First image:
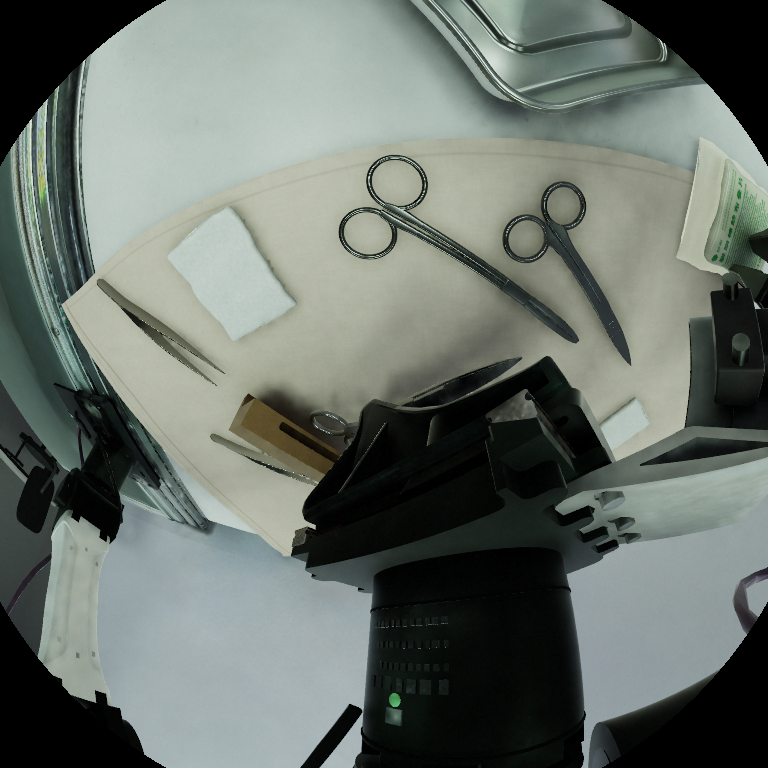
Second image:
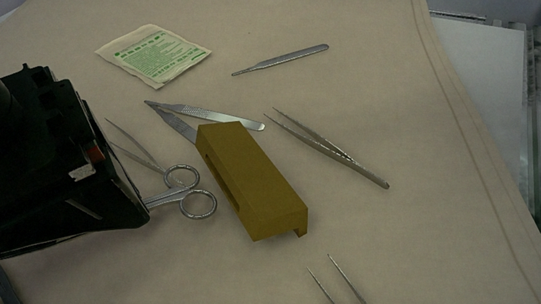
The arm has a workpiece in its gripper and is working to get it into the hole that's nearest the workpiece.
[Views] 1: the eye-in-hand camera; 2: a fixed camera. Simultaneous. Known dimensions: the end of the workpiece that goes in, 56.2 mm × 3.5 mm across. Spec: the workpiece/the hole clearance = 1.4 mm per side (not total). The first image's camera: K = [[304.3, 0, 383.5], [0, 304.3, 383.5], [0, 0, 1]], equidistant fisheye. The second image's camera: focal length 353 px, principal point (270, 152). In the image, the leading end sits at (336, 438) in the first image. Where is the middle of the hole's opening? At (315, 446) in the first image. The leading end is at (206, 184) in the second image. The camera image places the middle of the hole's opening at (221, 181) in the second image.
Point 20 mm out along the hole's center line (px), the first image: (329, 444)
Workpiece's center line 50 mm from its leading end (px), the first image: (381, 419)
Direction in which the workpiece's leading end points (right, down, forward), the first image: [-0.64, 0.35, 0.68]
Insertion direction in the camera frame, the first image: [-0.65, 0.22, 0.73]
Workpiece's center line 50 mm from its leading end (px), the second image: (139, 207)
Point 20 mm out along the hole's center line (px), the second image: (195, 186)
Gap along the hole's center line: 5.7 mm
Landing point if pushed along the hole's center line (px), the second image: (213, 183)
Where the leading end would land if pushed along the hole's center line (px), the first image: (331, 439)

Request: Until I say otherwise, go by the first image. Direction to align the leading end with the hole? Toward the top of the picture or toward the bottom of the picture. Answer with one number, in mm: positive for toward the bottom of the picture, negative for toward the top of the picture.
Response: 3.7

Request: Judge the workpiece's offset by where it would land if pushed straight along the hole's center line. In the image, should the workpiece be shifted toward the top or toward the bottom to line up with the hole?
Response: Toward the bottom

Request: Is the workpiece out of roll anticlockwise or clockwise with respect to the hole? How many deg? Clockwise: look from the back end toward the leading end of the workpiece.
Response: 0°

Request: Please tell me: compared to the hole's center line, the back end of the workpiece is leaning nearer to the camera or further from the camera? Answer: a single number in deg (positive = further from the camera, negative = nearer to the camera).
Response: 1

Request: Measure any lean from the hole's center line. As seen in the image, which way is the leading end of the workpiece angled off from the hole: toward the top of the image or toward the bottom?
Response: bottom

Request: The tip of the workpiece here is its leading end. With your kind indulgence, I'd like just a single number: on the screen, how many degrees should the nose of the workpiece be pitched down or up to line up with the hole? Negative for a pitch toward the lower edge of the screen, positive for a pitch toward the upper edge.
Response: +8°

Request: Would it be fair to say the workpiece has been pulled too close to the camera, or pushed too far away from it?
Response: pushed
